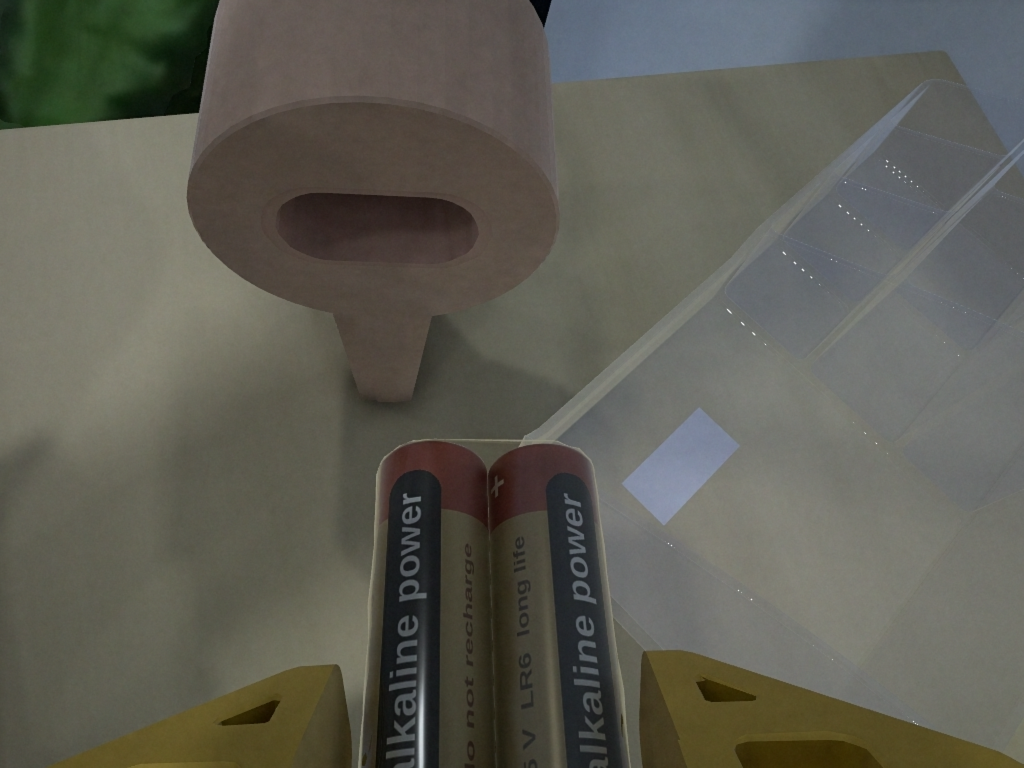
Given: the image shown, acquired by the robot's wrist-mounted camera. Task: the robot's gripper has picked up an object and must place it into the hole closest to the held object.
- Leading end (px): (488, 460)
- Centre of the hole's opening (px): (378, 230)
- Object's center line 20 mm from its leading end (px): (492, 603)
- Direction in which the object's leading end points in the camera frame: [-0.04, -0.78, 0.62]
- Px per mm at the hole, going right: 6.1
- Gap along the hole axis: 44.9 mm
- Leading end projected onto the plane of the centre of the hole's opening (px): (483, 187)

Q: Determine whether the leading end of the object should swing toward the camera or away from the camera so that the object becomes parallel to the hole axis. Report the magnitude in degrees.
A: 13.0° toward

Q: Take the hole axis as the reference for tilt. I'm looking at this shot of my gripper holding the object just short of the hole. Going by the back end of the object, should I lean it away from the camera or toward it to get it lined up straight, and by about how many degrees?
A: Away from the camera, 13.0°

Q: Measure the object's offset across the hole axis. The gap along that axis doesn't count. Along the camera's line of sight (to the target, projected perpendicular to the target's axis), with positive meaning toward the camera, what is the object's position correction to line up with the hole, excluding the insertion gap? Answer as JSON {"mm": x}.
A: {"mm": -12.3}

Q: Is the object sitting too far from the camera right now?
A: No

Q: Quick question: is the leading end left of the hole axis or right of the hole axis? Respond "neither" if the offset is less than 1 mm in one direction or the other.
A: Right
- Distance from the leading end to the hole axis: 20.6 mm
